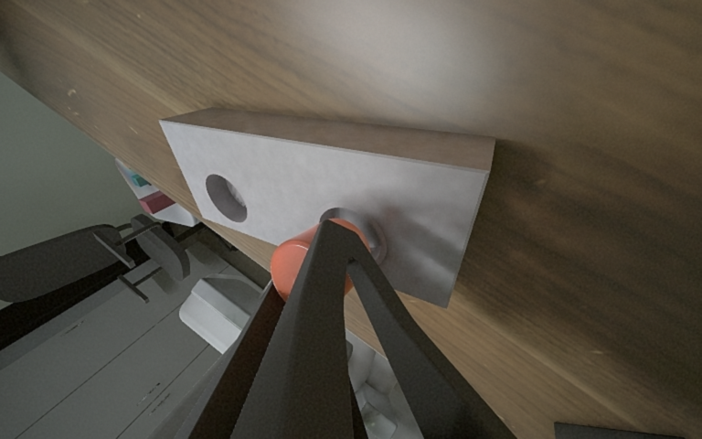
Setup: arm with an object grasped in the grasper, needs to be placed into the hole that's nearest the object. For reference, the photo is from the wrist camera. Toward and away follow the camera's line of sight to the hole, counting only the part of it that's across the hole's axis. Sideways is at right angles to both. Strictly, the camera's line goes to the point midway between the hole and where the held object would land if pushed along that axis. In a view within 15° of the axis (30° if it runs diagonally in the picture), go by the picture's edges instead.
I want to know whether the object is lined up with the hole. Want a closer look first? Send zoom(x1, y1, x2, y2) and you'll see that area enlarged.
zoom(300, 180, 430, 310)
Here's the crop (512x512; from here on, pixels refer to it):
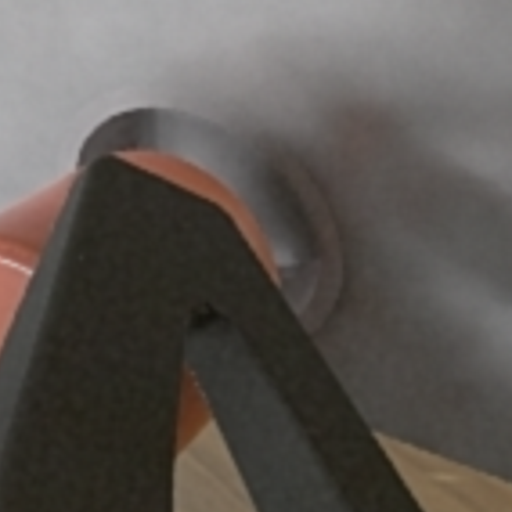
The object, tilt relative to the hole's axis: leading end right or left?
right
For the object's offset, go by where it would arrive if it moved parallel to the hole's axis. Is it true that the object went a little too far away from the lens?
No
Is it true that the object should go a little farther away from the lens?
Yes
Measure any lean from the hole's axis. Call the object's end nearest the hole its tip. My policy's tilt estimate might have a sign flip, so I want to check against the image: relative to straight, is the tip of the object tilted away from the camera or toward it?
The tip is tilted away from the camera.
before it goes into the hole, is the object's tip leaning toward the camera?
no
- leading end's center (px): [156, 278]
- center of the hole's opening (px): [191, 227]
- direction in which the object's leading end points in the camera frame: [0.44, -0.26, 0.86]
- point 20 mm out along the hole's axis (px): [93, 348]
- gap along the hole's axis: 1.00 cm
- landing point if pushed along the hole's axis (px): [202, 222]
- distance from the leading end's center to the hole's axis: 0.18 cm
